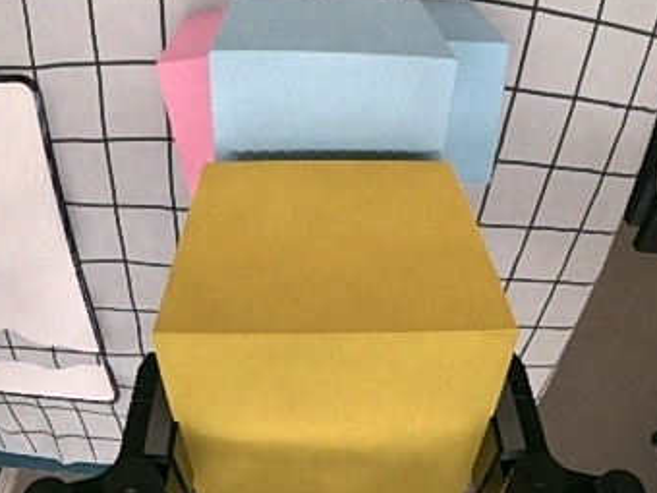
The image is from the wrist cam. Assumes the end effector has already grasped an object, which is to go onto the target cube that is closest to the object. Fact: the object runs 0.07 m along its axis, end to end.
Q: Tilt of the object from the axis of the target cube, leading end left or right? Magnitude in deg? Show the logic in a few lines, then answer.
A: Leading end at [326, 260]
50 mm back along its center line: [331, 380]
If it were straight, that would be at [332, 389]
The difference has a component of 0.2 px left
At about 3.99 px/mm, that's 0.2 / 3.99 = 0.1 mm
Its back end leans asin(0.1 / 50) = 0° that way
Answer: 0°
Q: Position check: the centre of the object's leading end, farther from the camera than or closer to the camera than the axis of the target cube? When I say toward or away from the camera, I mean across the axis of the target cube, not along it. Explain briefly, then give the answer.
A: Leading end at [326, 260], target cube at [329, 162]
Gap along the axis ≈ 14.0 mm
Pushed straight on, it lands at [325, 232]
Its miss has a component of 70.5 px farther from the camera
Scale that way ≈ 2.59 px/mm
Offset = 70.5 / 2.59 = 27.2 mm
Answer: farther
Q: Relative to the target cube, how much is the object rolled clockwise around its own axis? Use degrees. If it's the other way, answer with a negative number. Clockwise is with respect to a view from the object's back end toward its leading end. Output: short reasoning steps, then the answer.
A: Across its leading end, its midline runs from [215, 261] to [437, 259]
Matched to the target cube, that would run from [215, 257] to [436, 263]
So it's rolled about 2° counterclockwise
Answer: -2
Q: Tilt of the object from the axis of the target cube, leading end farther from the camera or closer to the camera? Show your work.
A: Leading end at [326, 260]
50 mm back along its center line: [331, 380]
If it were straight, that would be at [332, 389]
The difference has a component of 8.6 px closer to the camera
At about 2.39 px/mm, that's 8.6 / 2.39 = 3.6 mm
Its back end leans asin(3.6 / 50) = 4° that way, so its leading end points farther from the camera
Answer: farther
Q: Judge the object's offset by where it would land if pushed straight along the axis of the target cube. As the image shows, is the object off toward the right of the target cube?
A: No
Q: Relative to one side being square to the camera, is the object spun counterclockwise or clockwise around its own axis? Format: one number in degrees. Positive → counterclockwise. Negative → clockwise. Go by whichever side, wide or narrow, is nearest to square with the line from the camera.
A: -2
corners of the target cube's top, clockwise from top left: [206, 50], [461, 59], [425, 254], [220, 250]
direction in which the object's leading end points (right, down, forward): [-0.01, -0.60, 0.80]
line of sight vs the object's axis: 37°
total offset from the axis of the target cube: 27.3 mm
